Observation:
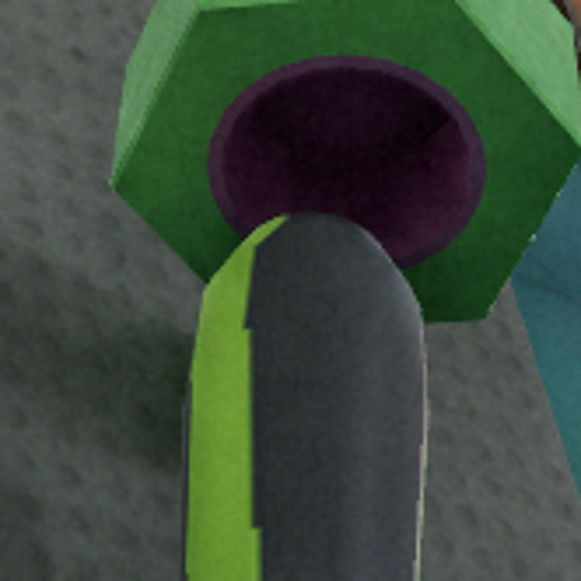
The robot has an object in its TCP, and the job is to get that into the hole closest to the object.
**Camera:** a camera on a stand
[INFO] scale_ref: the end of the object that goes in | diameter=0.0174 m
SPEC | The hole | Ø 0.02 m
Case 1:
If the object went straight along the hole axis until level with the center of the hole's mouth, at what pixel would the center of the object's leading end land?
[313, 192]
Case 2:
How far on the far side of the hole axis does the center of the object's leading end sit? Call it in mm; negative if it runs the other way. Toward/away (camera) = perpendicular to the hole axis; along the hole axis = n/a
2.3
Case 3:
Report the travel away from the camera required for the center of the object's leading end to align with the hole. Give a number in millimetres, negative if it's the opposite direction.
-2.3
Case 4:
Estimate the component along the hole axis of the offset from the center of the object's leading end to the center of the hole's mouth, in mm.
9.1 mm
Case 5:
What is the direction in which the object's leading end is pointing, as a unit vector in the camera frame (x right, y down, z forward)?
[0.06, -0.47, 0.88]
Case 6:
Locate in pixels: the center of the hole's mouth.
[346, 169]
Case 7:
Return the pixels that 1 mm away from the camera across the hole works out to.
10.0
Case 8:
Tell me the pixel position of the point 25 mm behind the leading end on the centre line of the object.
[306, 502]
